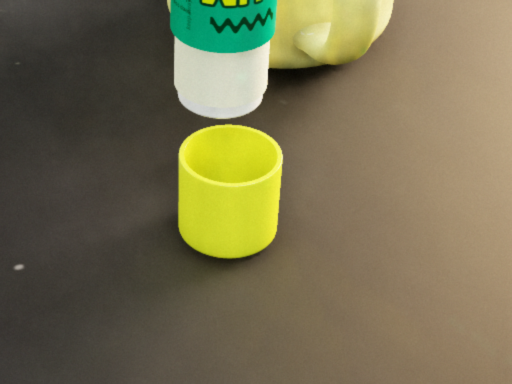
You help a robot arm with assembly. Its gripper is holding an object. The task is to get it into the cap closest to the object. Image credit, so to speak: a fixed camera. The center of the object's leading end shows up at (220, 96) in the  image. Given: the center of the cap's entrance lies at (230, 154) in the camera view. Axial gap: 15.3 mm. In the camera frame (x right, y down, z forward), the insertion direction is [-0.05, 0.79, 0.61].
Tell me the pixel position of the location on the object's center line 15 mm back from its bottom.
(221, 52)

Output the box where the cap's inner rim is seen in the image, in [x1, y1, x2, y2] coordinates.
[184, 127, 277, 182]

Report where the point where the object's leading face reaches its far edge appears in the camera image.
(221, 73)

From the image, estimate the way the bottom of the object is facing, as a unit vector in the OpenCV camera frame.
[-0.05, 0.80, 0.60]

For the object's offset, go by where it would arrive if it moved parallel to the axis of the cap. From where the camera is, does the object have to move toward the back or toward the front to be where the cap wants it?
front

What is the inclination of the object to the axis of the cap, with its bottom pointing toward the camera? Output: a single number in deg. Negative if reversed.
1
